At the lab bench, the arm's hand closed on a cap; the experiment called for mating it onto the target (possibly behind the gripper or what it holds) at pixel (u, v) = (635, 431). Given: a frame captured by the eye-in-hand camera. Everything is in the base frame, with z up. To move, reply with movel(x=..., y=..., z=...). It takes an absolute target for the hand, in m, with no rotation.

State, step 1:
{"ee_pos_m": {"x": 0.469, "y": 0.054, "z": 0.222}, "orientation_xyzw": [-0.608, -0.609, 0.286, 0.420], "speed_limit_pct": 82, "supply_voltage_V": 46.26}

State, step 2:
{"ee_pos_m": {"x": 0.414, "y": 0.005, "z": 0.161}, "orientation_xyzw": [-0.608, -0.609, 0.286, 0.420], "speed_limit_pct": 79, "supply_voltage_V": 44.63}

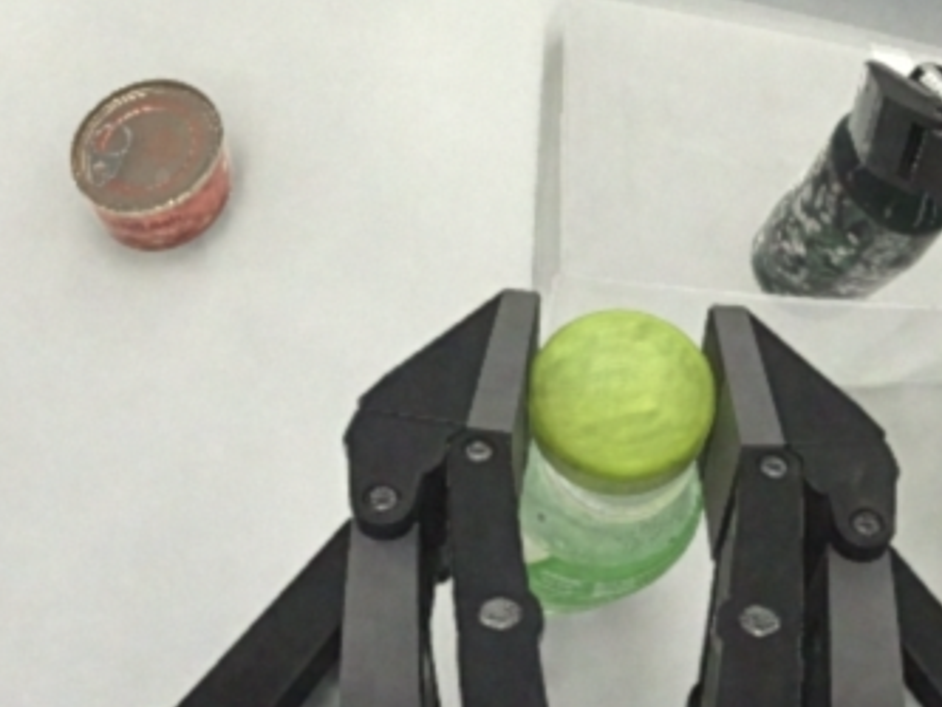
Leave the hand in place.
movel(x=0.414, y=0.005, z=0.161)

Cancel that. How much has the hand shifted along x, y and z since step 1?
{"x": -0.055, "y": -0.049, "z": -0.061}

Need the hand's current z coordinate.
0.161 m
